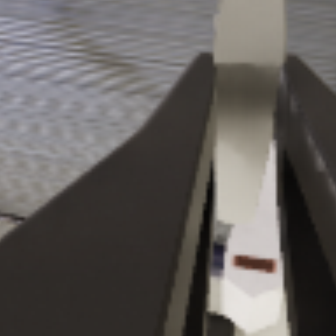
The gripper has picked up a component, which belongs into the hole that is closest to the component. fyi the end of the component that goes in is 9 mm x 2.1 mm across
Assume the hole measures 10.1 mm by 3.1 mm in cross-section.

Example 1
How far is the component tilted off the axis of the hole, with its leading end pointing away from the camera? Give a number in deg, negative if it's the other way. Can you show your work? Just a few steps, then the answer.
Leading end at (236, 219)
50 mm back along its center line: (243, 107)
If it were straight, that would be at (241, 85)
The difference has a component of 21.6 px closer to the camera
At about 4.84 px/mm, that's 21.6 / 4.84 = 4.5 mm
Its back end leans asin(4.5 / 50) = 5° that way, so its leading end points farther from the camera
Answer: +5
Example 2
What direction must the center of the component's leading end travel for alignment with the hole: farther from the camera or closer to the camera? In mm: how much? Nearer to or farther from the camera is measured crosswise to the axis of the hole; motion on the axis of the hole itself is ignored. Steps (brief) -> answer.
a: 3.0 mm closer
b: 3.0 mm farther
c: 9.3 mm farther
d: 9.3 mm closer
Leading end at (236, 219), hole at (254, 263)
Gap along the axis ≈ 29.9 mm
Pushed straight in, it lands at (234, 272)
Its miss has a component of 11.4 px closer to the camera
Scale that way ≈ 3.84 px/mm
Offset = 11.4 / 3.84 = 3.0 mm
Answer: b
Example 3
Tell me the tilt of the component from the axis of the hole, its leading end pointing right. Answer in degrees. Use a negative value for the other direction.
-1
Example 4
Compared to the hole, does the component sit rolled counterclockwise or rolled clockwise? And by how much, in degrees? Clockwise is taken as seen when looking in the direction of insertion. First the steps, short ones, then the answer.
Across its leading end, its midline runs from (219, 219) to (253, 220)
Matched to the hole, that would run from (219, 217) to (253, 222)
So it's rolled about 7° counterclockwise
Answer: Counterclockwise, 7°
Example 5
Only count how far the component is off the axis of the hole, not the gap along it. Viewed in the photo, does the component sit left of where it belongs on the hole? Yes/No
Yes
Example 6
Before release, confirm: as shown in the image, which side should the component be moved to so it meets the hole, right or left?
Right
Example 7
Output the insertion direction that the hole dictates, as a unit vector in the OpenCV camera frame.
[0.04, 0.69, 0.72]
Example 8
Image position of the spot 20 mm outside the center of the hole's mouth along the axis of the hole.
(257, 229)
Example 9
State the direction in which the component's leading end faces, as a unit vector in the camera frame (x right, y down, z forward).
[0.03, 0.62, 0.78]
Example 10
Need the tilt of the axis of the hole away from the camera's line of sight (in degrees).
23°
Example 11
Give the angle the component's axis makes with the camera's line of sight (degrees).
21°
